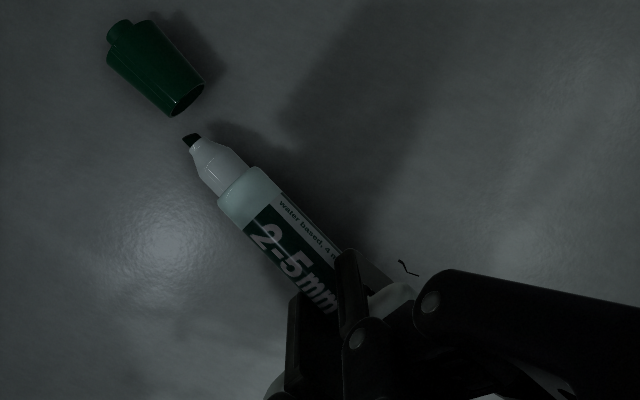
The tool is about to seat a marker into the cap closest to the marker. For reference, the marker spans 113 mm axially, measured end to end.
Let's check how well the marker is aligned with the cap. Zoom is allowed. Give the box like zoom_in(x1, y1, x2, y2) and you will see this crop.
zoom_in(80, 80, 260, 260)
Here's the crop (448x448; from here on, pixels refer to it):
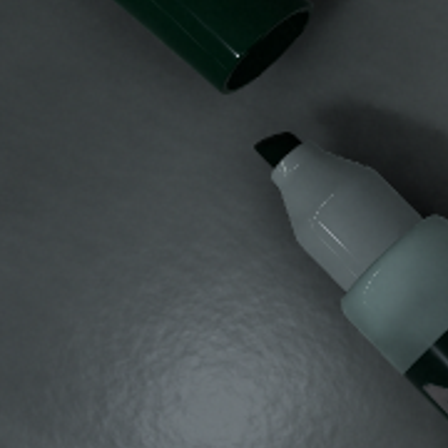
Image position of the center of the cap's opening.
(268, 50)
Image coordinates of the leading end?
(261, 136)
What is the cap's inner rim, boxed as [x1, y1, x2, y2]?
[227, 10, 308, 89]
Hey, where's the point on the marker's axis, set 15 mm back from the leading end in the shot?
(346, 223)
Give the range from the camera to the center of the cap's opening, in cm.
14.9 cm
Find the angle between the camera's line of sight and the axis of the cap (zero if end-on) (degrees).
78
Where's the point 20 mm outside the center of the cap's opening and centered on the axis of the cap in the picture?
(387, 169)
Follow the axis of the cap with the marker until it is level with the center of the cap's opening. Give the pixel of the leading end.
(224, 99)
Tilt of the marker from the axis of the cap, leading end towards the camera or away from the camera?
away
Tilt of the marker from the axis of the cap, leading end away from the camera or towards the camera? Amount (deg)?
5° away
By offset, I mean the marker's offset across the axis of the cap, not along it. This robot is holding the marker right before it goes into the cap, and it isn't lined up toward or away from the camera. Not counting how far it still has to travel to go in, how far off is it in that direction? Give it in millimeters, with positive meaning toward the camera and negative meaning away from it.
-2.7 mm
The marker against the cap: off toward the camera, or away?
away
